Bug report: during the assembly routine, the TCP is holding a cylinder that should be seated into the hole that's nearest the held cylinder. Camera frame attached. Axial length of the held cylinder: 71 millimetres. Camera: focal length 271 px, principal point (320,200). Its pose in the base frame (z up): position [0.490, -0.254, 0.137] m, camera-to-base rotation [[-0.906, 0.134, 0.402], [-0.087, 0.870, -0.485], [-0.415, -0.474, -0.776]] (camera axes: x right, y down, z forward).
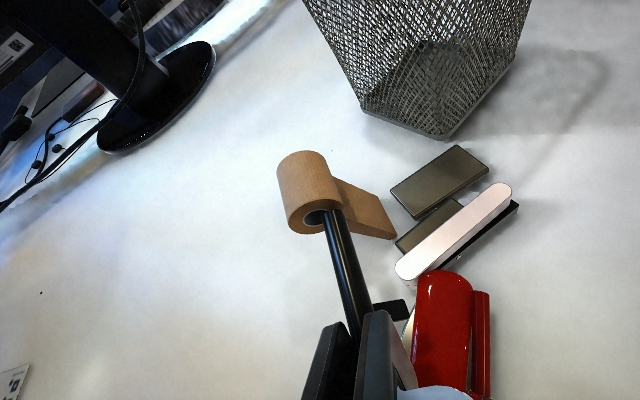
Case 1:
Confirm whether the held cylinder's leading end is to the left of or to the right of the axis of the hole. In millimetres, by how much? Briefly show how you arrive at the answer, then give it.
Leading end at (332,214), hole at (317,218)
Gap along the axis ≈ 3.0 mm
Pushed straight in, it lands at (330,208)
Its miss has a component of 15.5 px to the right
Scale that way ≈ 2.54 px/mm
Offset = 15.5 / 2.54 = 6.1 mm
=> Right, 6.1 mm

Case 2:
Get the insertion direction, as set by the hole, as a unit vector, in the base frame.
[0.38, -0.93, 0.00]

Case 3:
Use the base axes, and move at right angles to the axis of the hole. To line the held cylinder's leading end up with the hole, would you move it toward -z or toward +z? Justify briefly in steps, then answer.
Move to the right ≈ -6.1 mm, along [-0.90, -0.36, -0.24]
Move further from the camera ≈ 3.4 mm, along [0.22, 0.09, -0.97]
z: -6.1 × -0.24 + 3.4 × -0.97 = -1.8 mm
=> -z

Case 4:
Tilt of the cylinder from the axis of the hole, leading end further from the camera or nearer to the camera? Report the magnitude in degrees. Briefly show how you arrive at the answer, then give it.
If it were straight, the cylinder would be seen about 57° from end-on
It's seen about 60° from end-on
Its rear end leans 60 - 57 = 3° further from the camera, so its leading end points nearer to the camera
=> Nearer, 3°

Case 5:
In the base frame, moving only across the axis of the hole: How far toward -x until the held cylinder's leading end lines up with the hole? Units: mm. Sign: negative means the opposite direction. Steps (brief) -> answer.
Move to the right ≈ -6.1 mm, along [-0.90, -0.36, -0.24]
Move further from the camera ≈ 3.4 mm, along [0.22, 0.09, -0.97]
x: -6.1 × -0.9 + 3.4 × 0.22 = 6.2 mm
=> -6.2

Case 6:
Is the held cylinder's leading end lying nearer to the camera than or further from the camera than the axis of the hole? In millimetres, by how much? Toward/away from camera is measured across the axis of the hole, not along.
Nearer, 3.4 mm

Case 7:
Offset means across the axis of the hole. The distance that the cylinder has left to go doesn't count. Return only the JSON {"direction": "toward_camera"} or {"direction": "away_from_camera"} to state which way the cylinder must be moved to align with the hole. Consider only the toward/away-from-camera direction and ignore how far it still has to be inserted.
{"direction": "away_from_camera"}

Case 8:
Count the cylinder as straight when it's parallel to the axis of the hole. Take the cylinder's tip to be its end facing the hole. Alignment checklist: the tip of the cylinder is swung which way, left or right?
right

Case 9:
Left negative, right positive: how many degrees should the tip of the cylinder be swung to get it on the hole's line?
-4°
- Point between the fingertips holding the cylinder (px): (367,350)
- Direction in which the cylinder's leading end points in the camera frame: [-0.21, -0.81, 0.55]
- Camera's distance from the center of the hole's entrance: 10.8 cm
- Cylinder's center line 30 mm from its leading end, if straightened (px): (359,289)
